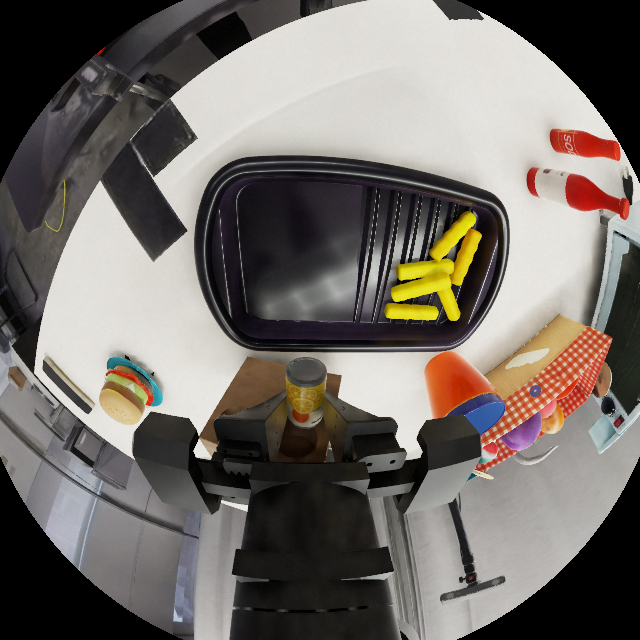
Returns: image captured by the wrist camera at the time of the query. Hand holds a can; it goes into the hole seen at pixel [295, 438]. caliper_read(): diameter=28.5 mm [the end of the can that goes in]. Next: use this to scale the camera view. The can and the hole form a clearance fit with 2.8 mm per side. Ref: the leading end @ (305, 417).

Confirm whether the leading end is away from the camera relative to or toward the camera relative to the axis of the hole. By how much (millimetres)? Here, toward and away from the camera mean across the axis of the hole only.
18.7 mm away

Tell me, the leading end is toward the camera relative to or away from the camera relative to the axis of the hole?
away

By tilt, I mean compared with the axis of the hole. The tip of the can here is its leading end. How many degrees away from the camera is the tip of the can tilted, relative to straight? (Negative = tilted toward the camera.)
-5°

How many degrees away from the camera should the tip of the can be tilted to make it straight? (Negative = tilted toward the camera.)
5°

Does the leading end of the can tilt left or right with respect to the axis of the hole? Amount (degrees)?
0 degrees
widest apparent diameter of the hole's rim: 44 px
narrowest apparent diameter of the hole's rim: 37 px
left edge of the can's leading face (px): (290, 417)
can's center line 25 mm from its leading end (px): (305, 397)
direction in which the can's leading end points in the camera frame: [-0.06, 0.88, 0.47]
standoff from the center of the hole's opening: 1.6 mm
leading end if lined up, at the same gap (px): (295, 437)
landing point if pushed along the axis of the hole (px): (305, 418)
